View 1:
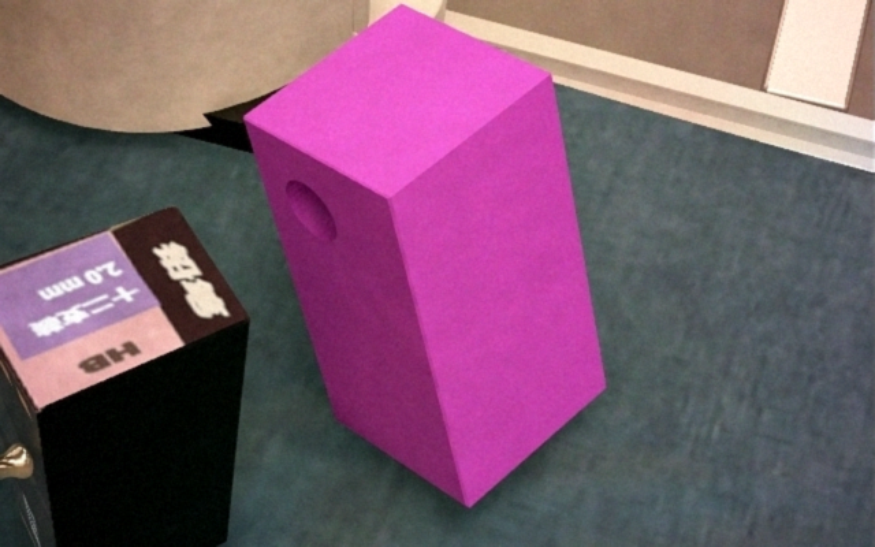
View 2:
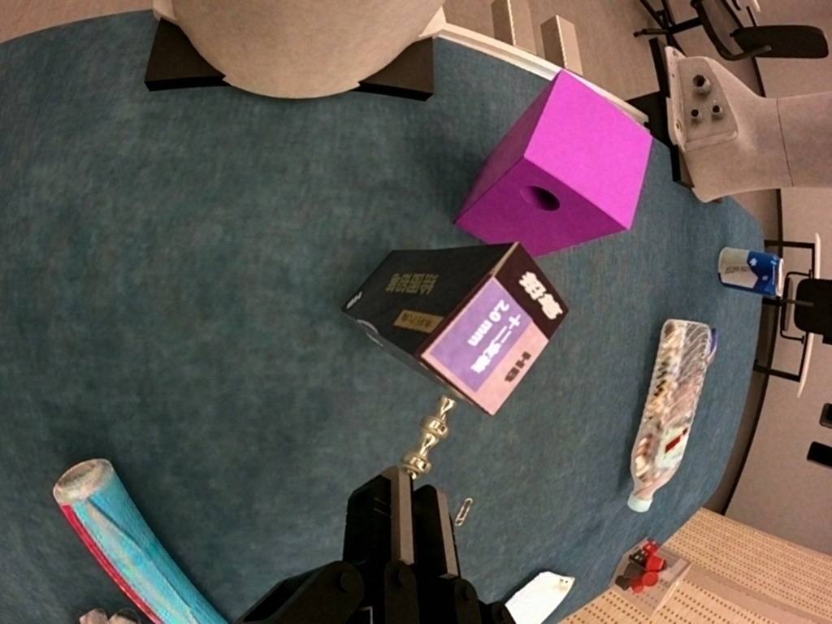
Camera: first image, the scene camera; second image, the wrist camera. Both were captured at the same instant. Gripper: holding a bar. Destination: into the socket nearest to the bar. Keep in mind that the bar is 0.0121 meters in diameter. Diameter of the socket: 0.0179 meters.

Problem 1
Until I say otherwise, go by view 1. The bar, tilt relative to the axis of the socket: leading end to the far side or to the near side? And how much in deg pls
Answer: 10° to the far side

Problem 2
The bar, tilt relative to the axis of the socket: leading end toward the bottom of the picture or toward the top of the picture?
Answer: Down

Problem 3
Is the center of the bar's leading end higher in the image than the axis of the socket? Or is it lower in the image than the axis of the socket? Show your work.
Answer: Leading end at (28, 458), socket at (311, 211)
Gap along the axis ≈ 90.6 mm
Pushed straight in, it lands at (322, 233)
Its miss has a component of 24.7 px toward the bottom of the picture
Scale that way ≈ 4.13 px/mm
Offset = 24.7 / 4.13 = 6.0 mm
Final answer: Lower

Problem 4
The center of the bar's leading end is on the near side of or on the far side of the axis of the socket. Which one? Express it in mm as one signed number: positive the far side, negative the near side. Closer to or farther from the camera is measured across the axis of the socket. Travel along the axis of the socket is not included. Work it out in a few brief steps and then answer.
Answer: View 1: leading end at (28, 458), socket at (311, 211)
View 2: leading end at (448, 397), socket at (539, 198)
Let g be the gap along the axis, d the offset away from view 1's camera, and s the offset downward in view 1
s ≈ 6.0 mm
In view 1 it looks 84.1 mm out along the axis: 0.92 g + 0.4 d = 84.1
In view 2 it looks 0.0 mm across the axis (right is positive): -0.9 d + 0.44 s = 0.0
Solving: g = 90.1 mm, d = 2.9 mm
Final answer: 2.9
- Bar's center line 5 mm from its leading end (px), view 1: (8, 464)
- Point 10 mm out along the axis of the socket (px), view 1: (280, 234)
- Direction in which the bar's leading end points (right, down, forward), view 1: [0.80, -0.22, 0.57]
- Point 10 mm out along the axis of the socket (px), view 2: (531, 217)
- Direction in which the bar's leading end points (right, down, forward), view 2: [0.46, -0.78, 0.43]
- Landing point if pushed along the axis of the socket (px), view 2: (537, 205)
